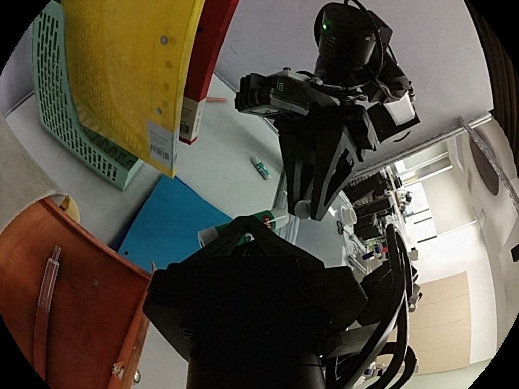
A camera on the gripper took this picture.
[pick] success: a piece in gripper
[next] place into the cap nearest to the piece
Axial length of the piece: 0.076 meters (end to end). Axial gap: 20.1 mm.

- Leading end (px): [283, 215]
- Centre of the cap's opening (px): [302, 210]
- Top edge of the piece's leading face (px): [280, 207]
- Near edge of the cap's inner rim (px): [310, 208]
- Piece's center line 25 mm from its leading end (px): [260, 224]
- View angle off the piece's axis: 54.5°
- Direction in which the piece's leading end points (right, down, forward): [0.83, -0.23, 0.51]

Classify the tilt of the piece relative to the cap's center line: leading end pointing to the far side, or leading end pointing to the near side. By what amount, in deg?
14.2° to the near side

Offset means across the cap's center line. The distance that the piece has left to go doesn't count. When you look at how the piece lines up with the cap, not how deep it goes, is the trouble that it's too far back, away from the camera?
Yes

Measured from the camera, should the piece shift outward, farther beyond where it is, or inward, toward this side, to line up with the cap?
Inward

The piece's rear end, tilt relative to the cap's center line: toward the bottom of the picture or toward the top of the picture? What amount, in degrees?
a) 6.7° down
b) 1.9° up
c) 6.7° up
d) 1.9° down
a

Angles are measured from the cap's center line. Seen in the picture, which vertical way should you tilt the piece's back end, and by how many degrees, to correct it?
Up, 6.7°
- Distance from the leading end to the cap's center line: 7.8 mm
